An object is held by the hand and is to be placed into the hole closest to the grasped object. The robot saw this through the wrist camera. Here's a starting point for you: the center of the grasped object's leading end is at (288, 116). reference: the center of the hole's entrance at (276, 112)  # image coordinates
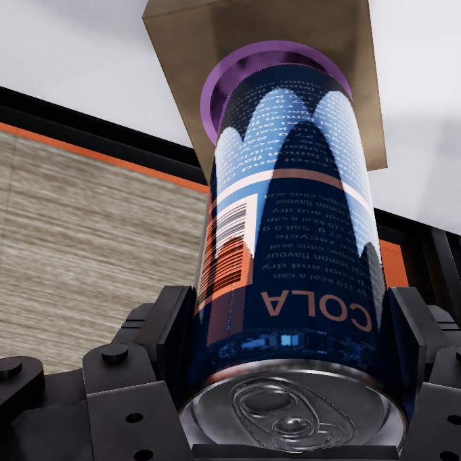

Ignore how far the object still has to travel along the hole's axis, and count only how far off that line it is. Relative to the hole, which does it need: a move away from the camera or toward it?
away
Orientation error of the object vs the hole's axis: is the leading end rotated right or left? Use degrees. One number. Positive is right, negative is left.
1
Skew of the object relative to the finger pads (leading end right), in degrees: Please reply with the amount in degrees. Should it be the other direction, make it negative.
0
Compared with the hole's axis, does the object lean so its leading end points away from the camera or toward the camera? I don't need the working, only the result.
away
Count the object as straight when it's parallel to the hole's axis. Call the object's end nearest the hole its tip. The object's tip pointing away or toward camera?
away
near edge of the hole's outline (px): (274, 50)
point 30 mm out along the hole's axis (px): (276, 155)
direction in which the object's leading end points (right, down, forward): [0.00, -0.67, 0.74]
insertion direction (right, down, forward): [-0.01, -0.69, 0.72]
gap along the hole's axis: 11.7 mm
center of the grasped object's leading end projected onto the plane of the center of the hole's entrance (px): (288, 101)
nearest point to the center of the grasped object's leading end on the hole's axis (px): (276, 128)
